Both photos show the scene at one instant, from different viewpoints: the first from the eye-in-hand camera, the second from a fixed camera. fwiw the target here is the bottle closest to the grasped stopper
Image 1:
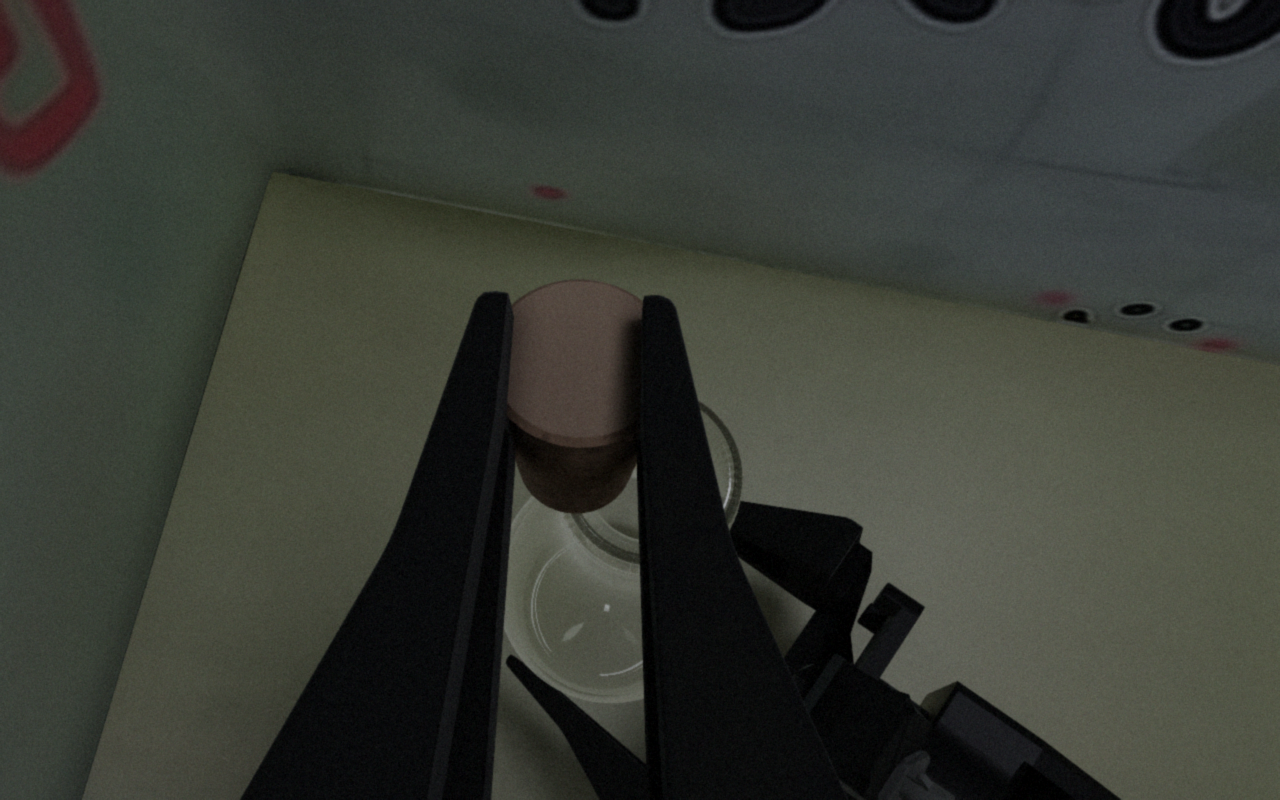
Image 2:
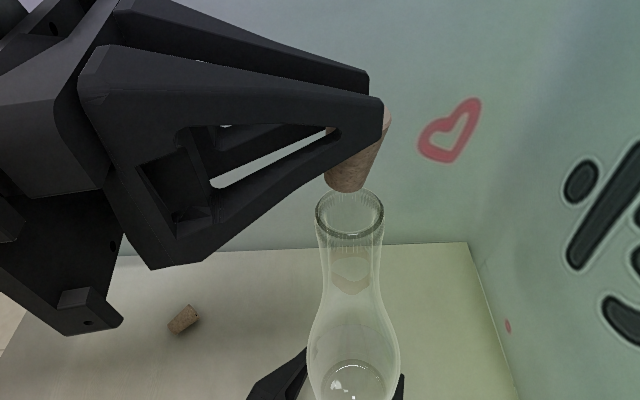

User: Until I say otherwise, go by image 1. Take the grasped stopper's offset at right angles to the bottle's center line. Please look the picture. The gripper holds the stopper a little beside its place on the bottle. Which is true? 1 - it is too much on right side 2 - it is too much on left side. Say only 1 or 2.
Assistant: 2

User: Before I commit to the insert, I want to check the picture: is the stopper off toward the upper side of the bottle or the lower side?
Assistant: It's off toward the upper side in the picture.

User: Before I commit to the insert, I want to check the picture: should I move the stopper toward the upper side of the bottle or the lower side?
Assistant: Move it toward the lower side in the picture.

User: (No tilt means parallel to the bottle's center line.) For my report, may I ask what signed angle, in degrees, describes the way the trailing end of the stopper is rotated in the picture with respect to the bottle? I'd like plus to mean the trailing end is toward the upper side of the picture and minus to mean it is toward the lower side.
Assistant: +11°
